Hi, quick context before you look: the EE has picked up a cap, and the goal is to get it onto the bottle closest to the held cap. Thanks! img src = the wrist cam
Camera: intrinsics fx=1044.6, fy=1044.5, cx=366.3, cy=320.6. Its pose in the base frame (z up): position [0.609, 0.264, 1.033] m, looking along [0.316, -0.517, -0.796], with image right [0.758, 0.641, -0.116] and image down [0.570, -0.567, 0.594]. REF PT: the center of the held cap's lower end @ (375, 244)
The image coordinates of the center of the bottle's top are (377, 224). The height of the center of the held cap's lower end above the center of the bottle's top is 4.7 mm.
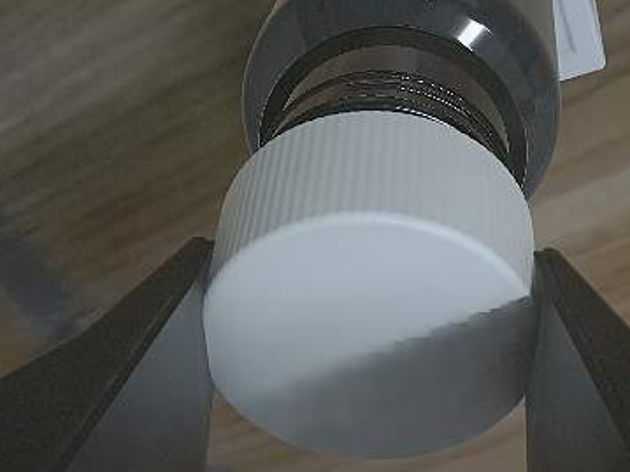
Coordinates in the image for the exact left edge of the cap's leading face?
(220, 221)
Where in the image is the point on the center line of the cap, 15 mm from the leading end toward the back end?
(370, 331)
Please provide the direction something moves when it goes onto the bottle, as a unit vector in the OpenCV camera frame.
[0.12, -0.59, 0.80]
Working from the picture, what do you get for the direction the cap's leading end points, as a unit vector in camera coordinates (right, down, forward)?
[0.04, -0.69, 0.72]
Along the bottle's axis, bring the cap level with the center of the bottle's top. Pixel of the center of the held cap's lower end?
(379, 223)
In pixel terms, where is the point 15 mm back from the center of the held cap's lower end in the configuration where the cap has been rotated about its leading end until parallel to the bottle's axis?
(360, 318)
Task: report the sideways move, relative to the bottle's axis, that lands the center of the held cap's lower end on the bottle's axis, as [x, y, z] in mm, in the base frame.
[-0.2, -0.3, 0.0]
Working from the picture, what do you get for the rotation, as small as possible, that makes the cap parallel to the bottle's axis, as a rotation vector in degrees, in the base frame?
[-2, -8, 0]
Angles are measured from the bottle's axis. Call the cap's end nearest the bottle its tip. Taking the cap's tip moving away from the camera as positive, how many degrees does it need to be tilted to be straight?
6°
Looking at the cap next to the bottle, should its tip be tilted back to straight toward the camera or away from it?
Its tip should be tilted back away from the camera.
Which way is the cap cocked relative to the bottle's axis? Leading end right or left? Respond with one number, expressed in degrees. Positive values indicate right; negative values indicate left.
-5
